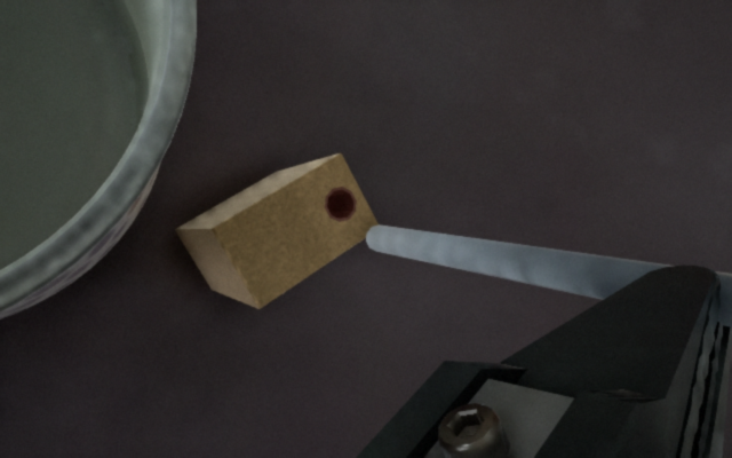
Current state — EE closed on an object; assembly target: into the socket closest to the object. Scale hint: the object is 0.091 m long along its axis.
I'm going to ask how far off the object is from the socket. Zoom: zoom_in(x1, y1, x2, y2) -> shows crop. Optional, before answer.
zoom_in(330, 160, 480, 310)
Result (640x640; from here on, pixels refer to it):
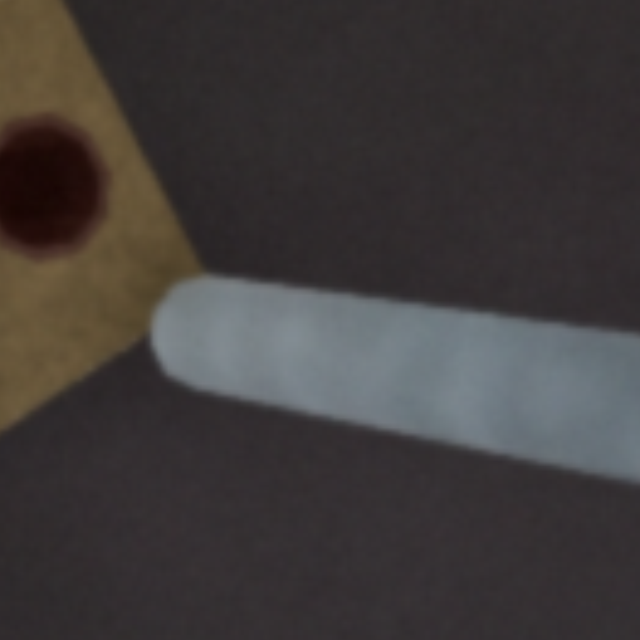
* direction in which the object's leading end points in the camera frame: [-0.51, -0.08, 0.86]
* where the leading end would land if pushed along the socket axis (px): [185, 330]
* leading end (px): [193, 330]
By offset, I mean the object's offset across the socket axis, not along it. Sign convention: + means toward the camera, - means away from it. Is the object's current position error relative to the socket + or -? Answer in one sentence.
The error is -.
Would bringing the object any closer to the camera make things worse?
No
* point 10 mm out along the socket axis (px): [122, 179]
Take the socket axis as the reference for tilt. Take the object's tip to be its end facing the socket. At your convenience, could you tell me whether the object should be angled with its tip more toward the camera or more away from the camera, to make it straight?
Away
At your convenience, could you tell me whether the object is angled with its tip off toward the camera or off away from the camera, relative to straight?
Toward
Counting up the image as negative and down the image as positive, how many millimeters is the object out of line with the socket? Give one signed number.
+8.3 mm
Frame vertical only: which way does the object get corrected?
Toward the top
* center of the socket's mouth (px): [43, 187]
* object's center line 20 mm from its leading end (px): [401, 367]
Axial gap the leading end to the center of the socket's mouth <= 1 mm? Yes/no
yes
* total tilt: 6 deg
